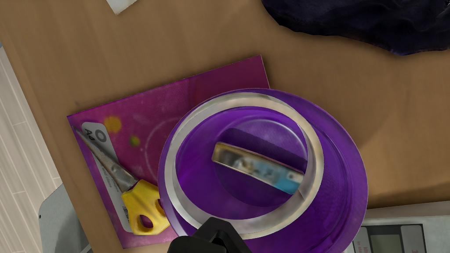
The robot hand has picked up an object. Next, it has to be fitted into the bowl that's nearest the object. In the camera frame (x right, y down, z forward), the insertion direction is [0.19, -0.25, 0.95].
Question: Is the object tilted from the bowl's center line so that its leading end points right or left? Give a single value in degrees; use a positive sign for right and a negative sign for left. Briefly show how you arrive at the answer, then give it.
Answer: Leading end at (242, 164)
10 mm back along its center line: (244, 171)
If it were straight, that would be at (240, 170)
The difference has a component of 4.3 px right
At about 1.64 px/mm, that's 4.3 / 1.64 = 2.6 mm
Its tail end leans asin(2.6 / 10) = 15° that way, so its leading end points left
=> -15
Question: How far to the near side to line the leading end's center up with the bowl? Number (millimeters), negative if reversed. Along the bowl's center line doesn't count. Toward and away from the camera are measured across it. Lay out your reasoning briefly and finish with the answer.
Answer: Leading end at (242, 164), bowl at (255, 194)
Gap along the axis ≈ 24.7 mm
Pushed straight in, it lands at (246, 151)
Its miss has a component of 39.8 px to the near side
Scale that way ≈ 1.23 px/mm
Offset = 39.8 / 1.23 = 32.4 mm
=> -32.4
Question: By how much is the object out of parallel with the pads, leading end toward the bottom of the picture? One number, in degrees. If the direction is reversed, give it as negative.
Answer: 0
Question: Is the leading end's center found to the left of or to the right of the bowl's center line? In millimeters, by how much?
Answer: left, 13.3 mm
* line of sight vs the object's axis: 28°
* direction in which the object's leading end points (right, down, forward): [-0.07, -0.33, 0.94]
